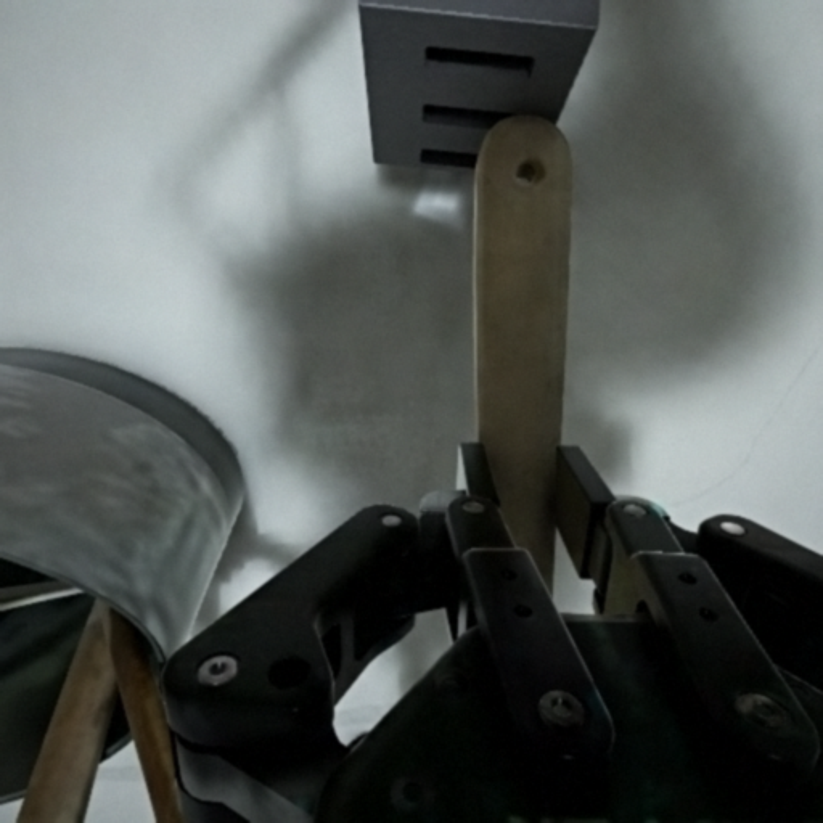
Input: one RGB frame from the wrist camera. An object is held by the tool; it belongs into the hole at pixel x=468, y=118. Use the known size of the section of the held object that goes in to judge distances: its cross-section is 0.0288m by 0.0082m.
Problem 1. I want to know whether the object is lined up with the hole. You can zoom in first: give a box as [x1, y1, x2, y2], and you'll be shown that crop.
[310, 0, 750, 440]
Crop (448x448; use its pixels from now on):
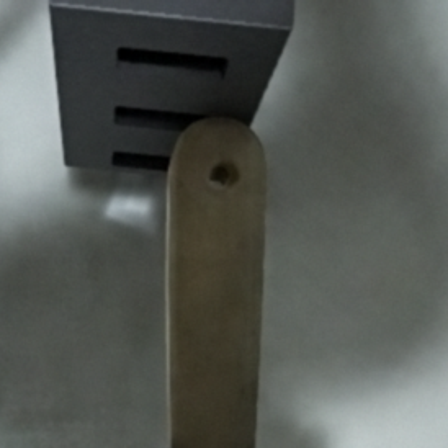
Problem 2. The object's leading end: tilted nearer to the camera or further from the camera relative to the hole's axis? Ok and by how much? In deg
4.4 degrees nearer
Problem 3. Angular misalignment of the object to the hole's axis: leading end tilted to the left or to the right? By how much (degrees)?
3.6 degrees left
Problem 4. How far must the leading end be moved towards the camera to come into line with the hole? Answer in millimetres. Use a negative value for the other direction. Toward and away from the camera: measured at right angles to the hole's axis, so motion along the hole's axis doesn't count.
-1.2
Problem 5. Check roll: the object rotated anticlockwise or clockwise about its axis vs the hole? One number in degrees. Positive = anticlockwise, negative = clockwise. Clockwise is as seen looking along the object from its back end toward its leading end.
-0.8
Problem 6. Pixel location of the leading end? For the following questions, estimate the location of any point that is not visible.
(217, 123)
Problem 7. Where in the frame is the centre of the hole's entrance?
(161, 120)
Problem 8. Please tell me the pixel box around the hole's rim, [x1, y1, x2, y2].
[113, 105, 212, 134]
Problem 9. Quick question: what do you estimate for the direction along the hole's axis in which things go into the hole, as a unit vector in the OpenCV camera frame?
[0.10, -0.99, 0.12]
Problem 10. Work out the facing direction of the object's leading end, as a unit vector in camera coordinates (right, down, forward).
[0.03, -1.00, 0.05]
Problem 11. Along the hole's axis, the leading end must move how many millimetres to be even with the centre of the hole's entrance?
1.1 mm
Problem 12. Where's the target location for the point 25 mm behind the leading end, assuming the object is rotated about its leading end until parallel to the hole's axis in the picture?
(211, 200)
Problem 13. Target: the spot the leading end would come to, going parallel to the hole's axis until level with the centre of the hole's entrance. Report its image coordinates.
(217, 119)
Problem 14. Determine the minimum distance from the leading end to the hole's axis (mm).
17.1
